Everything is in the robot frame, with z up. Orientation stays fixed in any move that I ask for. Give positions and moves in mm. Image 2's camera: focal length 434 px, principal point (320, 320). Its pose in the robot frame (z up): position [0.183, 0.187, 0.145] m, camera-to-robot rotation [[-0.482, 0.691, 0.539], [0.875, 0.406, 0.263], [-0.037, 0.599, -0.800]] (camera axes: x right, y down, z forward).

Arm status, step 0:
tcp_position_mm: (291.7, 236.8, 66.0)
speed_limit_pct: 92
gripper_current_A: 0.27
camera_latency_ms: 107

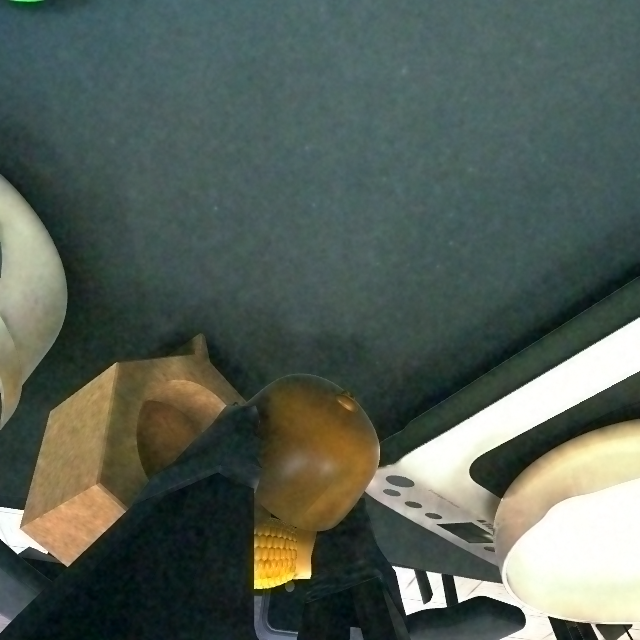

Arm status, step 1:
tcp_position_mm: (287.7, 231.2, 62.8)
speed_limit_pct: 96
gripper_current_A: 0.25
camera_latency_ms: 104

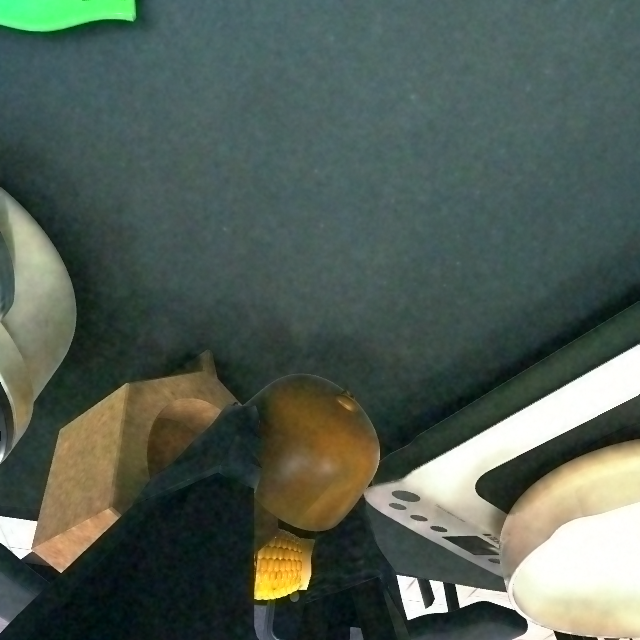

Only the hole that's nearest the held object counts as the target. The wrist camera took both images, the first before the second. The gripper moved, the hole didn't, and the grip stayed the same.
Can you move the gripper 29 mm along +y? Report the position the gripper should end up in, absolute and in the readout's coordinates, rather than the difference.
(287.7, 260.2, 62.8)

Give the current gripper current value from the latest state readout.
0.25 A
